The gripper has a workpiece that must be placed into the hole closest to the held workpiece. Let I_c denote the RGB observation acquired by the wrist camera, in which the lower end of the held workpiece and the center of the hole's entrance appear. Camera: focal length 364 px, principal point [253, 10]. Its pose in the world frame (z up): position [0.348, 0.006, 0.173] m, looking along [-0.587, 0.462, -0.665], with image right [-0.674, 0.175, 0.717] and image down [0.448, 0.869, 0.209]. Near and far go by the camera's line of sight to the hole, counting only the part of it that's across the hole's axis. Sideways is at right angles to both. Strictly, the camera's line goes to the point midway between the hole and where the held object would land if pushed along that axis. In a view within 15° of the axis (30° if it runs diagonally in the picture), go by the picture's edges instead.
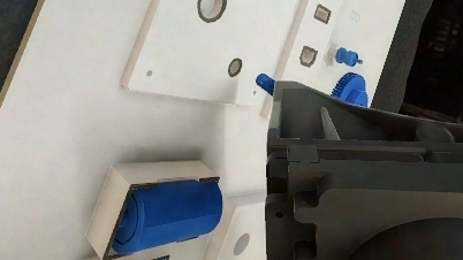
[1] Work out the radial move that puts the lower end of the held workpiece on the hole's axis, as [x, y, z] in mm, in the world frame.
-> [0.1, -0.1, 0.0]
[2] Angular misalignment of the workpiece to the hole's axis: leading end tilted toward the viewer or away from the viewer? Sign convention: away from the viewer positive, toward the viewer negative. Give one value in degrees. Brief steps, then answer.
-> If it were straight, the workpiece would be seen about 53° from end-on
It's seen about 45° from end-on
Its rear end leans 53 - 45 = 8° toward the viewer, so its leading end points away from the viewer
Answer: +8
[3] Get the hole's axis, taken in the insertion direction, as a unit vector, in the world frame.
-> [0.00, 0.00, -1.00]
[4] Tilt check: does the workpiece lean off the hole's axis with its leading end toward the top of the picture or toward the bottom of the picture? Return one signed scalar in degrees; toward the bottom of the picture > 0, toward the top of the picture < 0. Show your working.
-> Leading end at [261, 79]
10 mm back along its center line: [270, 86]
If it were straight, that would be at [273, 84]
The difference has a component of 2.4 px toward the bottom of the picture
At about 1.73 px/mm, that's 2.4 / 1.73 = 1.4 mm
Its rear end leans asin(1.4 / 10) = 8° that way, so its leading end points toward the top of the picture
Answer: -8
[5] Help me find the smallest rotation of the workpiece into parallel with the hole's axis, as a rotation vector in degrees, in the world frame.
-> [-2, -12, 0]
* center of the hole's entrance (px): [235, 67]
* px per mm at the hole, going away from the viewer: 1.0
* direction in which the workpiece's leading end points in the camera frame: [-0.56, -0.27, 0.79]
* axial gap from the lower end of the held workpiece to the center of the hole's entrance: 22.7 mm
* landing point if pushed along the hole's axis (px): [235, 67]
